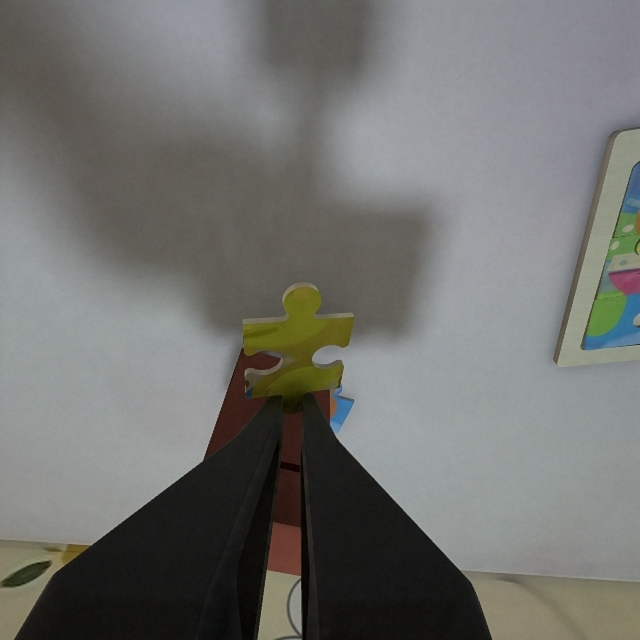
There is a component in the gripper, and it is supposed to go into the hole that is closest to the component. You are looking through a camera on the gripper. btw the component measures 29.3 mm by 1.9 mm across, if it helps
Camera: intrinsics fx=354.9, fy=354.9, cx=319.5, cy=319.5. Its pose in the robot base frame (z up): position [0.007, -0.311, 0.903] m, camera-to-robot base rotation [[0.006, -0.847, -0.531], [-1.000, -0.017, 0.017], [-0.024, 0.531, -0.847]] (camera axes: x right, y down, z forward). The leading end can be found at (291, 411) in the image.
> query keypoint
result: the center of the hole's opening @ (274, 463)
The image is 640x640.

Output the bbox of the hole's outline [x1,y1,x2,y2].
[234, 450, 312, 475]
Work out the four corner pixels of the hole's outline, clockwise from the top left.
(236, 450), (312, 468), (311, 475), (234, 458)
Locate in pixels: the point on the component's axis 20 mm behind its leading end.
(295, 369)
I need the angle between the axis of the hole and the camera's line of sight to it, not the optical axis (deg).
37°
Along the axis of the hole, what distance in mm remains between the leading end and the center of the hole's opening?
33.3 mm
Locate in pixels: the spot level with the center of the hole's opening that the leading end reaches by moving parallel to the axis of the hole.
(267, 470)
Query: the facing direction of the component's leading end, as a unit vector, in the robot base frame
[-0.99, 0.10, -0.12]
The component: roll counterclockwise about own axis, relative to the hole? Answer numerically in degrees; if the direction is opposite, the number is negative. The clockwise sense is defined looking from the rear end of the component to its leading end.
16
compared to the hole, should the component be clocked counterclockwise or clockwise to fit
clockwise
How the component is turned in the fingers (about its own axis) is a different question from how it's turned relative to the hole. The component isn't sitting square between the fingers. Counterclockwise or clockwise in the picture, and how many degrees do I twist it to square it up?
Clockwise, 13°
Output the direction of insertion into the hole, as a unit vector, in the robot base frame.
[-0.95, 0.32, 0.00]
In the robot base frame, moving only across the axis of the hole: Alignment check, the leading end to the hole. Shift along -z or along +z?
-z
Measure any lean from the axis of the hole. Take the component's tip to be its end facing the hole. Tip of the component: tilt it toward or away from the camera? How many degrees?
Toward, 9°
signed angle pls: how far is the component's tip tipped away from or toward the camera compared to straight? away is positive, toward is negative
+9°
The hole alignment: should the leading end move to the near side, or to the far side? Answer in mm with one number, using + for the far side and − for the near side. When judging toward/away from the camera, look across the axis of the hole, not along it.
4.2
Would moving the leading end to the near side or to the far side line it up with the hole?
Far side
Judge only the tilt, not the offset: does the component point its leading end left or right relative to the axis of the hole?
Right
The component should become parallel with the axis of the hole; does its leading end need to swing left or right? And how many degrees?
Left, 11°
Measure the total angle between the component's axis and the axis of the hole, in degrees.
14°
